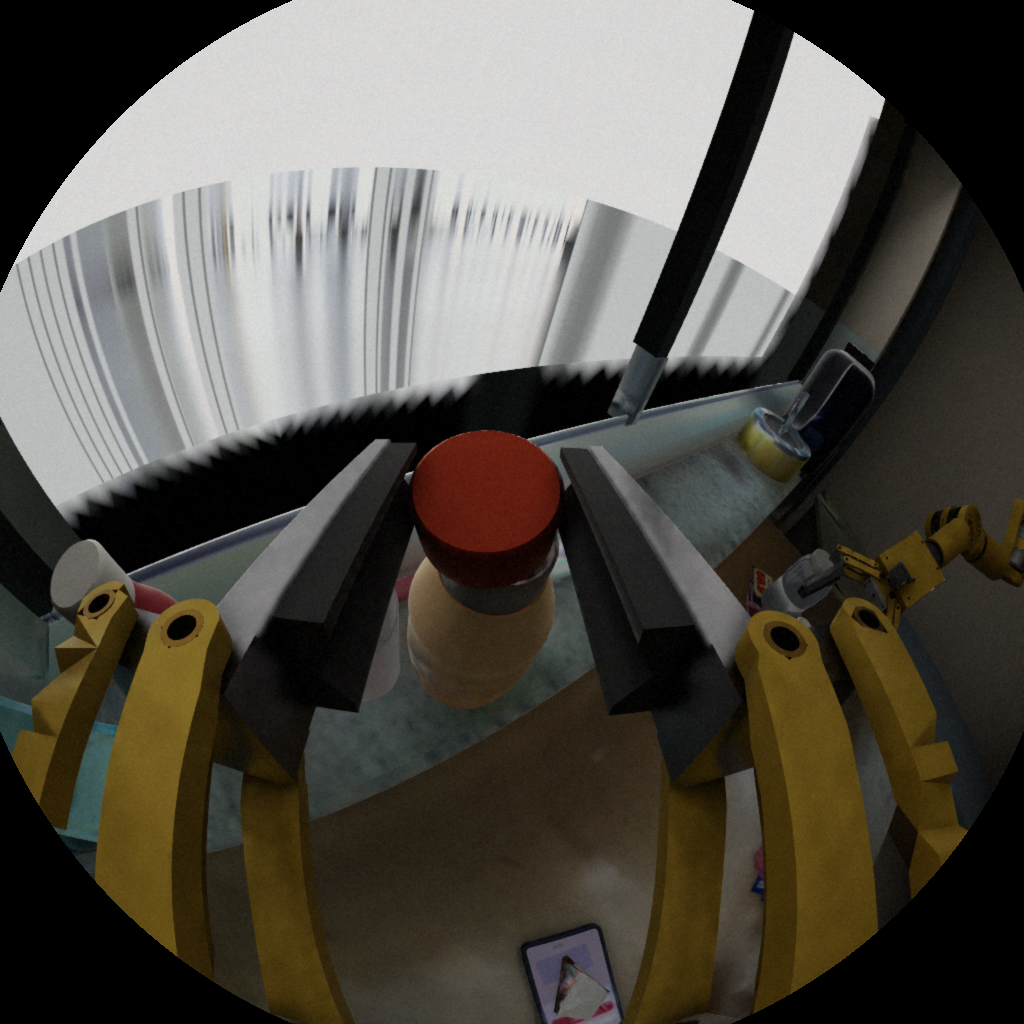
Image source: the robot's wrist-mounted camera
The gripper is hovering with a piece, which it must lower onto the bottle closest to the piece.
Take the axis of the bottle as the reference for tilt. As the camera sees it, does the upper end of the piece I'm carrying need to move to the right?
Yes

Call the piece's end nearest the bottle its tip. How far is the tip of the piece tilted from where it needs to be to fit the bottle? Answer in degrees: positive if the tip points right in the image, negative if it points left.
+7°

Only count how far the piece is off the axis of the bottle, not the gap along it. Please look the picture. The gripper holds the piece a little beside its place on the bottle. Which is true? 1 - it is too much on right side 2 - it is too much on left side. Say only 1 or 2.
2

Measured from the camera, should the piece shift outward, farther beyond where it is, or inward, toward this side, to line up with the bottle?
Outward

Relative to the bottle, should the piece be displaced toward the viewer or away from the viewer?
Away from the viewer

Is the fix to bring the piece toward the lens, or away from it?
Away from the lens, 1.2 mm.

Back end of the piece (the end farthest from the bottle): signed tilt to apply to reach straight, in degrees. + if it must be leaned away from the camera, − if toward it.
11°
